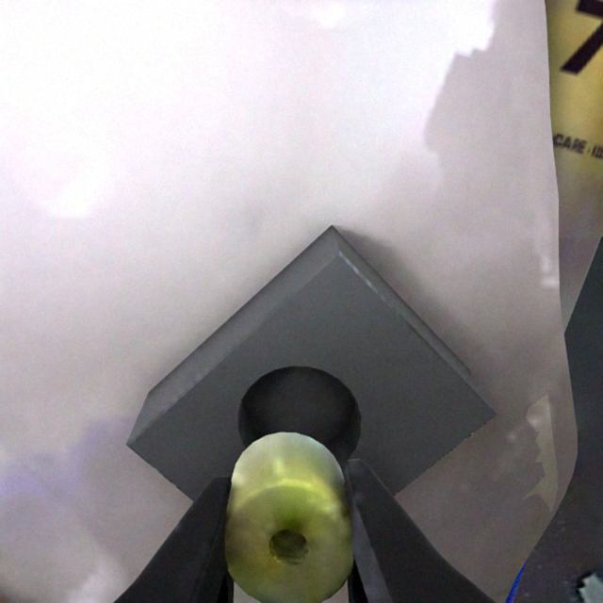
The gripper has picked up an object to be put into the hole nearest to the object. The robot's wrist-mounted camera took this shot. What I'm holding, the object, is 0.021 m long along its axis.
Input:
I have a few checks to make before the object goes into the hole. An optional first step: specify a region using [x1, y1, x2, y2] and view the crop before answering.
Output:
[150, 253, 500, 603]
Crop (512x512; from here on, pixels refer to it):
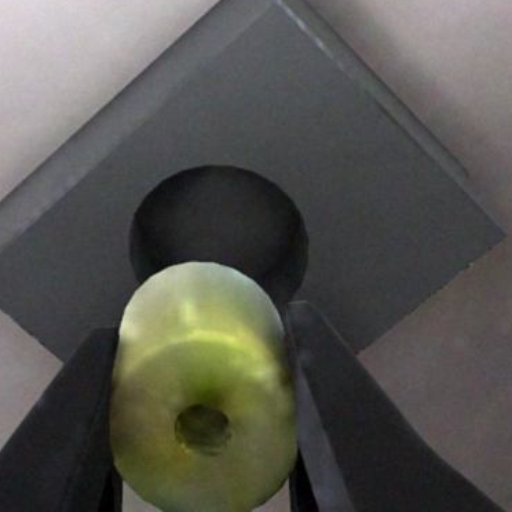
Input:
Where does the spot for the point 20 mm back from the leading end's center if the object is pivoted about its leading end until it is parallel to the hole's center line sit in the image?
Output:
(202, 460)
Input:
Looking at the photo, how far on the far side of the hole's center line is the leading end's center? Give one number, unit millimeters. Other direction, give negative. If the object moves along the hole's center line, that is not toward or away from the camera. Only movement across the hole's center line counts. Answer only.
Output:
-0.4
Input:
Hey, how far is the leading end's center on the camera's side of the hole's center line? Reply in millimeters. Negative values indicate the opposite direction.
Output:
0.4
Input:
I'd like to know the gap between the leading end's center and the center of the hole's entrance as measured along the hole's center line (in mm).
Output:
23.1 mm
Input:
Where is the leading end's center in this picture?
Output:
(202, 342)
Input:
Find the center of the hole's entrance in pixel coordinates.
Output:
(219, 249)
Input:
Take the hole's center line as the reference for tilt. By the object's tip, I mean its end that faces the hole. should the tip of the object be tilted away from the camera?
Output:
no
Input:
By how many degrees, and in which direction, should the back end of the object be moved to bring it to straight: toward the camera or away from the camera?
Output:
12°, away from the camera
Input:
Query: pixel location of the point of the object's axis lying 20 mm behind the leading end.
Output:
(202, 422)
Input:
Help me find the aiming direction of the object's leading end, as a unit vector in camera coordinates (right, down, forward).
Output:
[-0.02, -0.12, 0.99]
